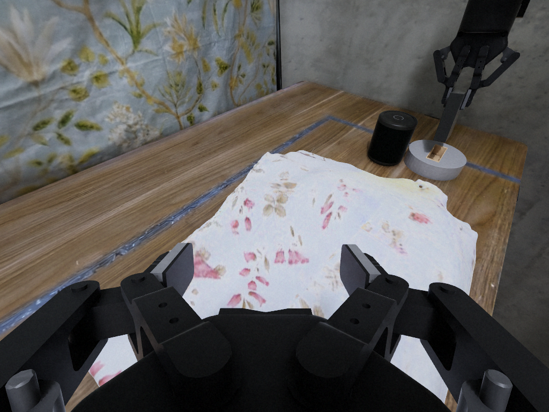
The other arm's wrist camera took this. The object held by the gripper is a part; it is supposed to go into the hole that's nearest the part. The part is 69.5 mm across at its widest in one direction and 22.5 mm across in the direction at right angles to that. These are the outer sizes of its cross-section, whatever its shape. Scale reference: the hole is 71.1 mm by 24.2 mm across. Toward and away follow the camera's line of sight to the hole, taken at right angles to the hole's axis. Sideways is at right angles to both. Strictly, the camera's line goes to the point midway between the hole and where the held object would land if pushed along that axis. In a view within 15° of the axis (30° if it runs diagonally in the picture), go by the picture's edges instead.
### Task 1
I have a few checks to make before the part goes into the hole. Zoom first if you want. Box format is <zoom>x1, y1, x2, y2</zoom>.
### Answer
<zoom>390, 90, 490, 190</zoom>
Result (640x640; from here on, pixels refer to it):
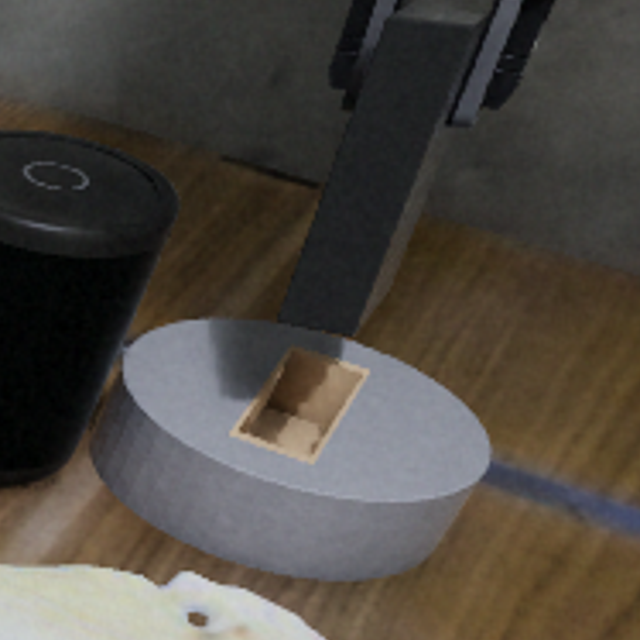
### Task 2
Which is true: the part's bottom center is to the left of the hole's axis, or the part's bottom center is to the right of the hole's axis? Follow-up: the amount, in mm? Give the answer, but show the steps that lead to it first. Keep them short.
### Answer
Bottom at [333, 307], hole at [301, 401]
Gap along the axis ≈ 36.2 mm
Pushed straight in, it lands at [284, 400]
Its miss has a component of 16.1 px to the left
Scale that way ≈ 3.17 px/mm
Offset = 16.1 / 3.17 = 5.1 mm
Final answer: 5.1 mm left
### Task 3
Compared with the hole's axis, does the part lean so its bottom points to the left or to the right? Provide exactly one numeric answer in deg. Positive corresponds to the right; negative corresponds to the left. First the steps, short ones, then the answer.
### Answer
Bottom at [333, 307]
50 mm back along its center line: [392, 152]
If it were straight, that would be at [409, 162]
The difference has a component of 20.9 px to the left
At about 3.54 px/mm, that's 20.9 / 3.54 = 5.9 mm
Its tail end leans asin(5.9 / 50) = 7° that way, so its bottom points to the right
Final answer: 7
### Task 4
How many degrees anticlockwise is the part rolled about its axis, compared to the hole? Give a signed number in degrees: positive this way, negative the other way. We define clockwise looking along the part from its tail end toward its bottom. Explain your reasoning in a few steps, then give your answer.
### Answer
Across its bottom, its midline runs from [296, 300] to [371, 314]
Matched to the hole, that would run from [296, 300] to [371, 314]
So it's rolled about 0°
Final answer: 0
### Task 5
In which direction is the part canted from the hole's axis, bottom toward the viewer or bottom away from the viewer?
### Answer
Toward
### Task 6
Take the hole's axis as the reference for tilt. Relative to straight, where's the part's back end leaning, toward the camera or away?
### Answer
It's leaning away from the camera.
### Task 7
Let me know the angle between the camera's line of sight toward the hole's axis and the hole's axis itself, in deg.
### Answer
64
